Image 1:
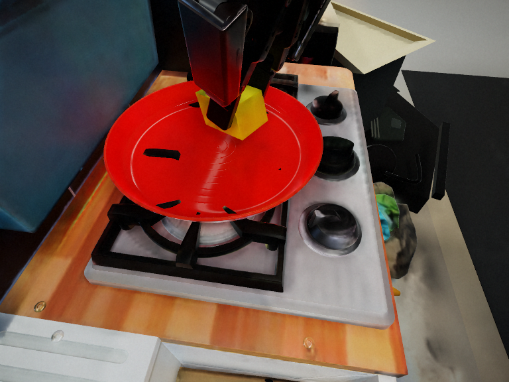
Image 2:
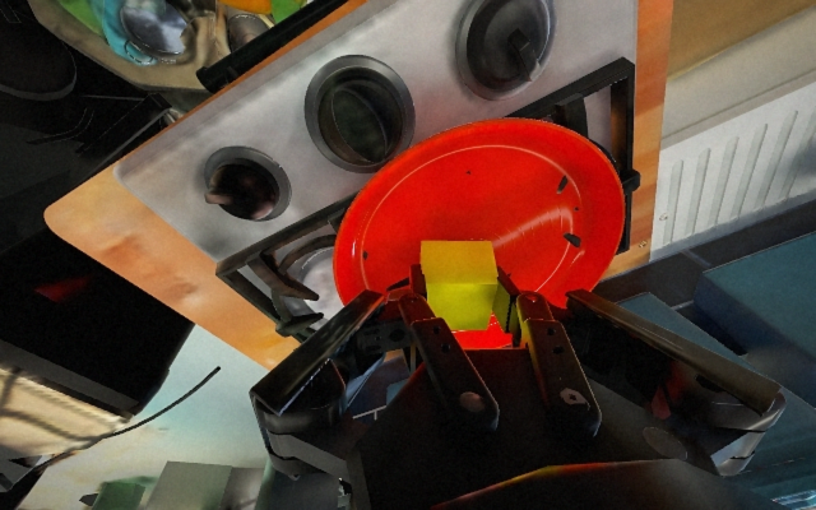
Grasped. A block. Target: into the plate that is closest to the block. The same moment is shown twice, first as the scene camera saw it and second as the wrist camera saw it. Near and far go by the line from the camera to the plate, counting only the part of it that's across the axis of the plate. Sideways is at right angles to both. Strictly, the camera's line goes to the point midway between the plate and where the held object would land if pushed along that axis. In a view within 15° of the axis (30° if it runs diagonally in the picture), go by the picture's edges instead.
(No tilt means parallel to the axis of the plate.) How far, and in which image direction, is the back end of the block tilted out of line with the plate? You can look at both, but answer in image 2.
6° to the left

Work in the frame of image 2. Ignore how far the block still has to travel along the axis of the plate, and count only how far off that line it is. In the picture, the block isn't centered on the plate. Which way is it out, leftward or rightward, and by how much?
Leftward, 13 mm

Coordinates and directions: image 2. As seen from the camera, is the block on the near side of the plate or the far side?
near
